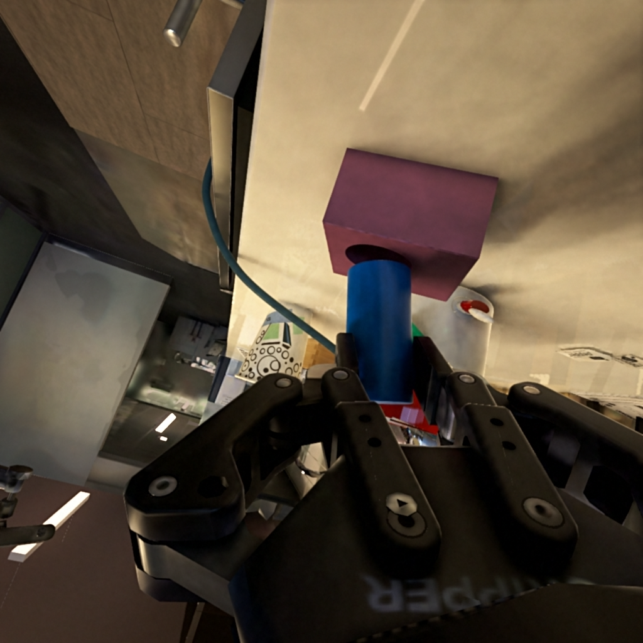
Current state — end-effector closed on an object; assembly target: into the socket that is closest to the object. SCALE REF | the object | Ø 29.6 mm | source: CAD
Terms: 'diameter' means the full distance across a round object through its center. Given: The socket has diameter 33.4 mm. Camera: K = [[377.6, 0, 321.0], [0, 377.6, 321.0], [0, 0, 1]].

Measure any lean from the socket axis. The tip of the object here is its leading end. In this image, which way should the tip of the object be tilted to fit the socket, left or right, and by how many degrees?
Right, 15 degrees

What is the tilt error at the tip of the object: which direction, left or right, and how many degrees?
Left, 15°

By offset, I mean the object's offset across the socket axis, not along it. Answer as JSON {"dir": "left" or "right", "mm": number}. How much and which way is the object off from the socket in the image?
{"dir": "right", "mm": 1.8}

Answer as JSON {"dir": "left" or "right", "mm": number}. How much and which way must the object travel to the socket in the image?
{"dir": "left", "mm": 1.8}

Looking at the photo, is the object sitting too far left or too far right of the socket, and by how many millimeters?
Too far right, 1.8 mm

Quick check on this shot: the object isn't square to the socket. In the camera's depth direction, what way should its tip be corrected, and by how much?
Toward the camera, 2°

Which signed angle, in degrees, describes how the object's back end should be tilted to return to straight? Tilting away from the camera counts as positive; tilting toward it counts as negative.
+2°

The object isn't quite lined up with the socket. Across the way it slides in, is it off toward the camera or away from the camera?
toward

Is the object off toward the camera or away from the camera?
toward the camera
